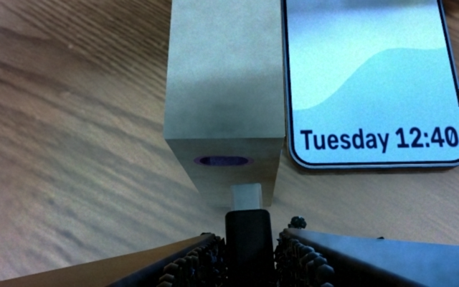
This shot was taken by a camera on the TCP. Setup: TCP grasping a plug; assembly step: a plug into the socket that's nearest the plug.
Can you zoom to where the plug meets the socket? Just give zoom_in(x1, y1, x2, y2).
zoom_in(160, 67, 380, 287)
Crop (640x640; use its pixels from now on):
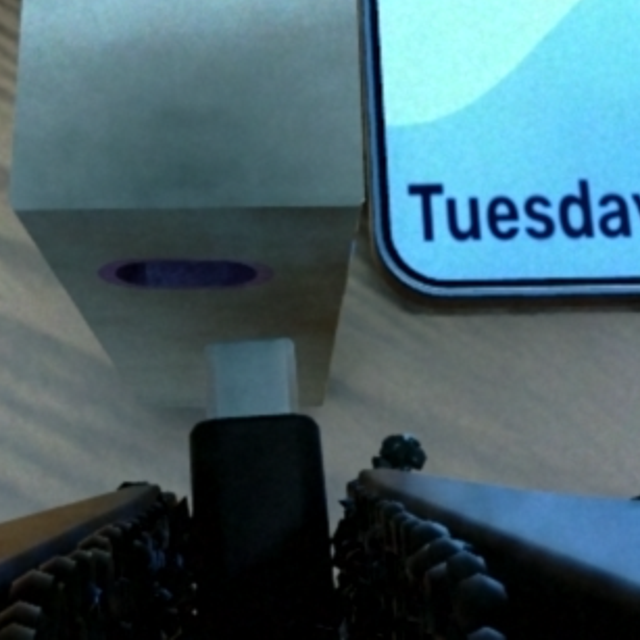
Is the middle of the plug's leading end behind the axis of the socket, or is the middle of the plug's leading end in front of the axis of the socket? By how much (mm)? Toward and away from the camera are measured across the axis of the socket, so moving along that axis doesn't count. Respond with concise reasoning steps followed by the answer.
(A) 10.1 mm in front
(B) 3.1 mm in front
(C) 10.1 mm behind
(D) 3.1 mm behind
Leading end at (248, 343), socket at (186, 274)
Gap along the axis ≈ 5.7 mm
Pushed straight in, it lands at (247, 284)
Its miss has a component of 9.5 px away from the viewer
Scale that way ≈ 3.04 px/mm
Offset = 9.5 / 3.04 = 3.1 mm
Final answer: D
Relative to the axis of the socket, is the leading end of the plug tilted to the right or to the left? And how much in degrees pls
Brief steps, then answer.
Leading end at (248, 343)
20 mm back along its center line: (263, 566)
If it were straight, that would be at (248, 569)
The difference has a component of 14.2 px to the right
At about 11.67 px/mm, that's 14.2 / 11.67 = 1.2 mm
Its tail end leans asin(1.2 / 20) = 3° that way, so its leading end points to the left
Final answer: Left, 3°
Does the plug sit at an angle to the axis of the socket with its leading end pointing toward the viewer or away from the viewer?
Away
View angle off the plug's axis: 71°
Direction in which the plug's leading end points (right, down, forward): [-0.05, -0.91, 0.42]
